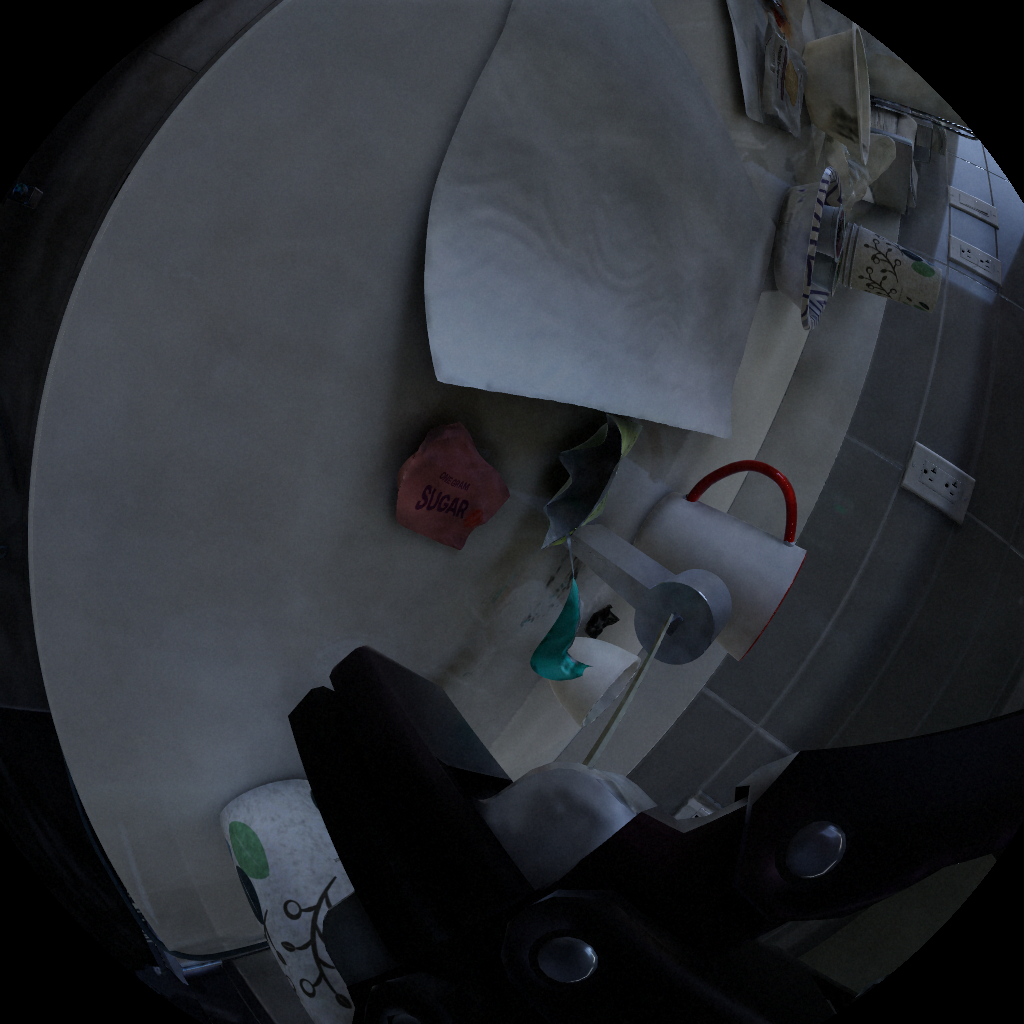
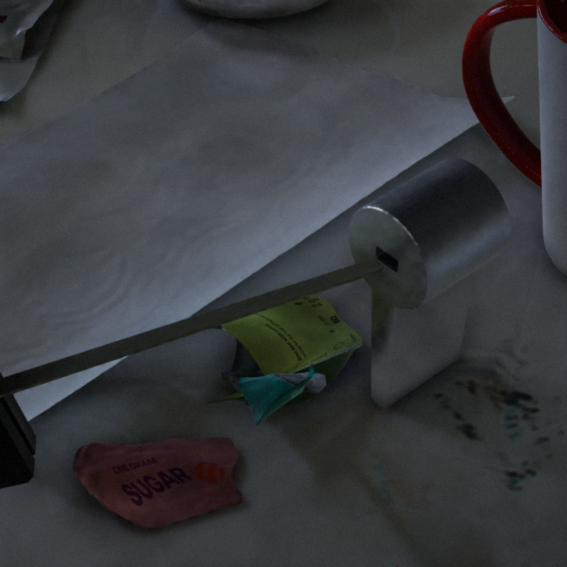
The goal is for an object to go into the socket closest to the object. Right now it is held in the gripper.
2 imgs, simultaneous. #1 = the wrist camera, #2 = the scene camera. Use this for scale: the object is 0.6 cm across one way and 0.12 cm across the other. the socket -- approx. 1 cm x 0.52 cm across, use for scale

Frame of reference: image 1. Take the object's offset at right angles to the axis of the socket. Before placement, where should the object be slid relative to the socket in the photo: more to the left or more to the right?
It should be slid more to the right.

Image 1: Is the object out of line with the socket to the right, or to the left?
left

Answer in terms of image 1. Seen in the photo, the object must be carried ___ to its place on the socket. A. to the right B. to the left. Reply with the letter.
A

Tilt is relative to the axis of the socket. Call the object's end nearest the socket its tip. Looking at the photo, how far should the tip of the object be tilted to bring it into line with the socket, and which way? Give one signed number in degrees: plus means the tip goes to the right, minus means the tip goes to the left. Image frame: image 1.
12°

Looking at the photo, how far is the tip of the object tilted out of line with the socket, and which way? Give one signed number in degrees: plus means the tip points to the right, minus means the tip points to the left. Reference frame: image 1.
-12°

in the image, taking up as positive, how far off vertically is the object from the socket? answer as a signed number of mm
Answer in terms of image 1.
+2.8 mm

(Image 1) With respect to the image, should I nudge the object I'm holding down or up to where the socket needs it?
down
